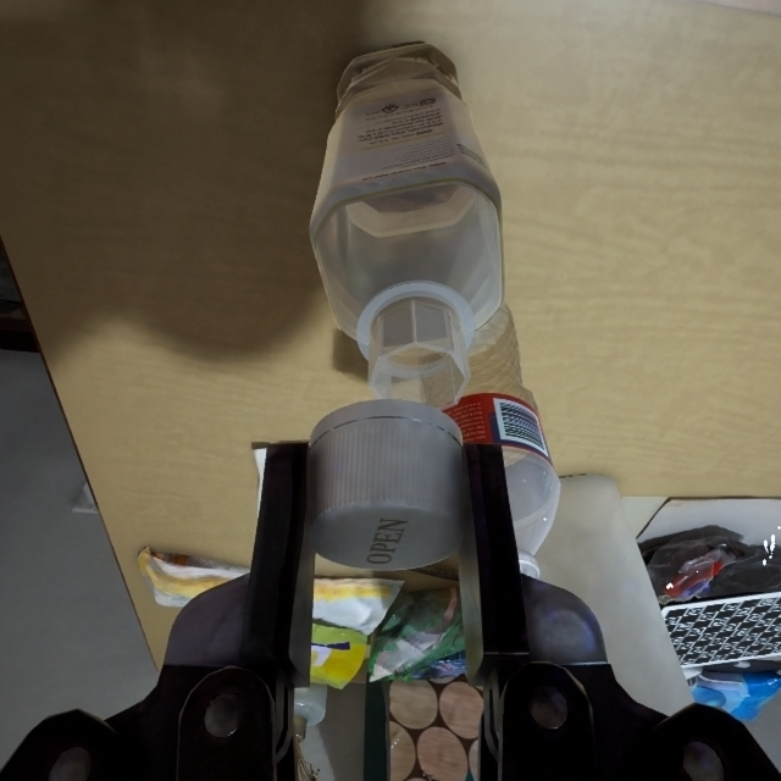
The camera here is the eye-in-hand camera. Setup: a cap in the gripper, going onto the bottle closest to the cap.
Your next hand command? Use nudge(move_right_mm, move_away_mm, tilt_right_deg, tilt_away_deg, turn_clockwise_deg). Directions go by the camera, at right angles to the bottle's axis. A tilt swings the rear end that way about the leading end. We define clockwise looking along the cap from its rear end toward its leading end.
nudge(8.0, 8.2, 1, -9, 0)
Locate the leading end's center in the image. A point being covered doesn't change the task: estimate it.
(386, 444)
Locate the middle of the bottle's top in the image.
(419, 381)
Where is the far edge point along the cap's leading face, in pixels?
(389, 481)
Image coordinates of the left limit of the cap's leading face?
(310, 446)
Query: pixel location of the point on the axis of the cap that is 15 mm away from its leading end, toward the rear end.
(386, 511)
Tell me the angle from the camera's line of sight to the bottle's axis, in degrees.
42
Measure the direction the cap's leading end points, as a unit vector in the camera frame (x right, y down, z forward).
[0.00, -0.79, 0.61]
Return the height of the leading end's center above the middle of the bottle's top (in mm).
28
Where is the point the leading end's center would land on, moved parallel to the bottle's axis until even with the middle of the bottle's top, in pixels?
(386, 357)
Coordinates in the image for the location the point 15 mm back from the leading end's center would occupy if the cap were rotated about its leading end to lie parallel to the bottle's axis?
(386, 504)
